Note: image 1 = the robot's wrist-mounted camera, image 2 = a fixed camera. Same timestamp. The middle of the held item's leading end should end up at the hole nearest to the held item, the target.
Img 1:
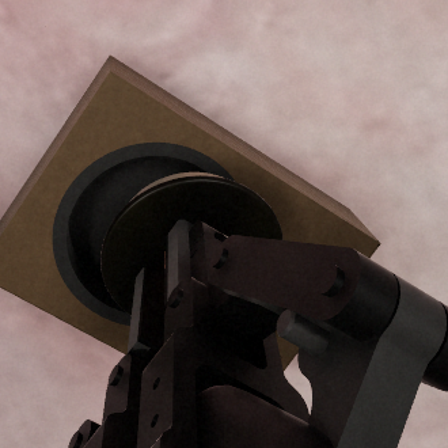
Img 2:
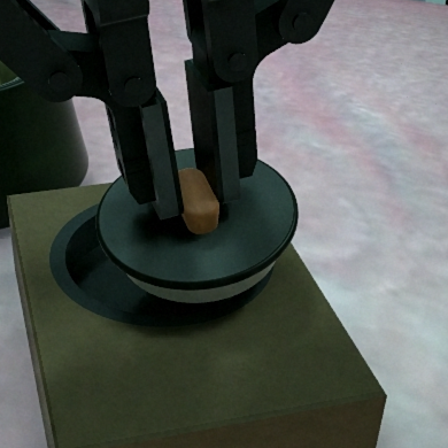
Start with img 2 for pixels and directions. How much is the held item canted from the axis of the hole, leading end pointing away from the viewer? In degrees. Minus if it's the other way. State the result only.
9

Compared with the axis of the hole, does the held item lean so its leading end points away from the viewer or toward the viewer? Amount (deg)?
9° away

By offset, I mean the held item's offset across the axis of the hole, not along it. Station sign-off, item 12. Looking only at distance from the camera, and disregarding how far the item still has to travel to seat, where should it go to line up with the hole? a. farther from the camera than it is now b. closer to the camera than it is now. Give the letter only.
a

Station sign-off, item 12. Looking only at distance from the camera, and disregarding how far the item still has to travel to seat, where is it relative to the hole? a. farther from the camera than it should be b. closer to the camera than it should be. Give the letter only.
b

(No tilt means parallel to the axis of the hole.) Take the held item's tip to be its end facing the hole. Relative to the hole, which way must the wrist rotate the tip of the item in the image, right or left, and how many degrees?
Left, 5 degrees

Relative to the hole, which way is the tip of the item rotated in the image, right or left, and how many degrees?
Right, 5 degrees
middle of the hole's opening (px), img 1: (153, 237)
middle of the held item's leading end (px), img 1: (187, 234)
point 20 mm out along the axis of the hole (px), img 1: (157, 265)
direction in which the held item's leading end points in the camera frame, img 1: [-0.12, -0.39, 0.91]
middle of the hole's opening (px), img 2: (161, 252)
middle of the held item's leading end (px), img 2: (198, 243)
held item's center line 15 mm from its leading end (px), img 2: (195, 206)
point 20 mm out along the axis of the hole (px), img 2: (162, 198)
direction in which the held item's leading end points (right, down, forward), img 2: [0.09, 0.72, 0.69]
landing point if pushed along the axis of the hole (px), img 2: (198, 261)
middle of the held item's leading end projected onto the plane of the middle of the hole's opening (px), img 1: (185, 225)

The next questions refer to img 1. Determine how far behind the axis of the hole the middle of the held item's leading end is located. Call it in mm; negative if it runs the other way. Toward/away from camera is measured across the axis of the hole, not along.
-1.9

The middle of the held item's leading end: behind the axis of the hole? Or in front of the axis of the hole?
in front
